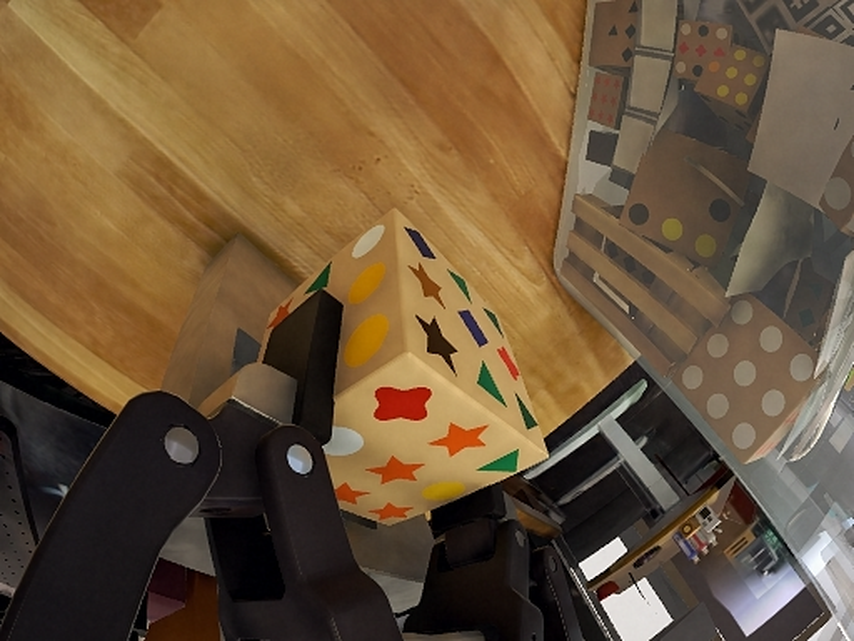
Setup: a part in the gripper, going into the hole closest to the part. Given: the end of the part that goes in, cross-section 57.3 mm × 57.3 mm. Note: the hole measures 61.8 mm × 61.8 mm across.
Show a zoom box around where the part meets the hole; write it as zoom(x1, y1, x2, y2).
zoom(110, 241, 510, 641)
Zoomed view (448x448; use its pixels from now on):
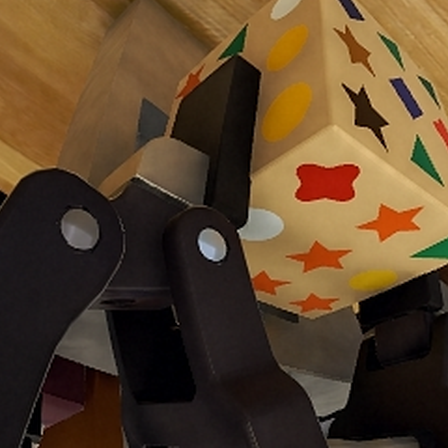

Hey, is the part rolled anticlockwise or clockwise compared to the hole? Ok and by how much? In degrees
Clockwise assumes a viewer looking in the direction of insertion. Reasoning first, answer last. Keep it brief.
Across its leading end, its midline runs from (156, 155) to (306, 238)
Matched to the hole, that would run from (156, 156) to (306, 237)
So it's rolled about 1° clockwise
Final answer: clockwise, 1°

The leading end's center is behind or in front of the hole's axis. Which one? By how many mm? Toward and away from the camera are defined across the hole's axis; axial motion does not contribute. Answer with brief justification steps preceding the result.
Leading end at (238, 203), hole at (214, 210)
Gap along the axis ≈ 10.4 mm
Pushed straight in, it lands at (214, 221)
Its miss has a component of 7.2 px toward the viewer
Scale that way ≈ 1.67 px/mm
Offset = 7.2 / 1.67 = 4.3 mm
Final answer: in front, 4.3 mm

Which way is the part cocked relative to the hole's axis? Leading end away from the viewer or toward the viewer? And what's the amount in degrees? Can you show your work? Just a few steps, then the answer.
If it were straight, the part would be seen about 63° from end-on
It's seen about 49° from end-on
Its back end leans 63 - 49 = 14° toward the viewer, so its leading end points away from the viewer
Final answer: away, 14°

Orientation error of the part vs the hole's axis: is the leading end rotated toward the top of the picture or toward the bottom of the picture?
up

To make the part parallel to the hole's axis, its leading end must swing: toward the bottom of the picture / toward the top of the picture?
down
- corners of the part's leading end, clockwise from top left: (176, 84), (303, 171), (311, 320), (135, 252)
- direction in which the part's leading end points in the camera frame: [-0.78, 0.53, 0.34]
